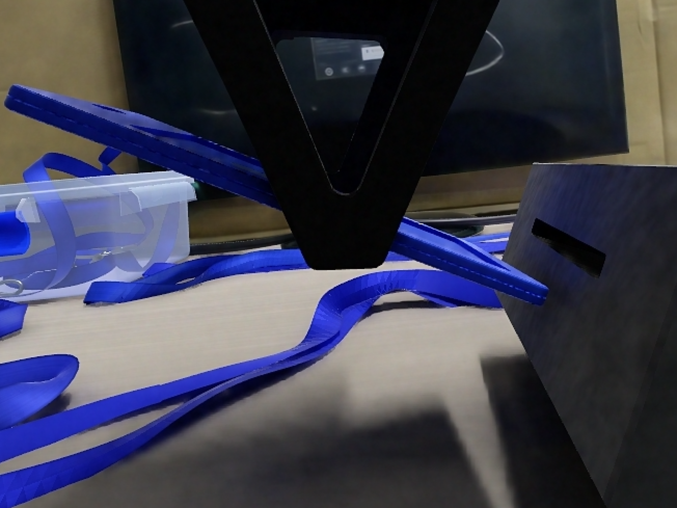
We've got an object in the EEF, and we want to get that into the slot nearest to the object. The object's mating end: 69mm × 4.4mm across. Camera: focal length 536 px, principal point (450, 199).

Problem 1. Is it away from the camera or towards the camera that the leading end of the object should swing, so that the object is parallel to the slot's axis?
Towards
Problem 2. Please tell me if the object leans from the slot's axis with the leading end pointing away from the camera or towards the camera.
Away
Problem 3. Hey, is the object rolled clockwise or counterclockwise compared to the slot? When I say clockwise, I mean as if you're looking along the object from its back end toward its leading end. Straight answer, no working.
Counterclockwise
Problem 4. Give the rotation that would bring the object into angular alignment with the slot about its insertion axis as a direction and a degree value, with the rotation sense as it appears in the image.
clockwise 3 deg
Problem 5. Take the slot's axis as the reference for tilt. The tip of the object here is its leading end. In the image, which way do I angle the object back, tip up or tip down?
Tip up
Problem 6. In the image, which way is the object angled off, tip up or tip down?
Tip down
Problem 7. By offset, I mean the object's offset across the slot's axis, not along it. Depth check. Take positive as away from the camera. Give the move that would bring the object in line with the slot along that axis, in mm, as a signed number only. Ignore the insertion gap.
-9.2
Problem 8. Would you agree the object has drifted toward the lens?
No
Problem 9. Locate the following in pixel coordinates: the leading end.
(502, 269)
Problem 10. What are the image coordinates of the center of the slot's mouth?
(559, 241)
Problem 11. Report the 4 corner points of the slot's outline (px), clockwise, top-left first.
(535, 217), (606, 254), (598, 280), (530, 233)
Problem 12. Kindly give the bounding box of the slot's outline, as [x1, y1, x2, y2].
[530, 217, 606, 280]
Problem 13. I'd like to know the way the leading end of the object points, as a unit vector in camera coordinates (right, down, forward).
[0.90, 0.37, 0.23]
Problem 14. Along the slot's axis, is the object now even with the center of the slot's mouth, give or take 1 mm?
No
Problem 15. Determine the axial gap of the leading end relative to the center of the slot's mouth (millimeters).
10.6
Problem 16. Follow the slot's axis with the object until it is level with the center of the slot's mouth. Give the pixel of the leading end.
(538, 280)
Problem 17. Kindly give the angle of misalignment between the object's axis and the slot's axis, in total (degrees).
11
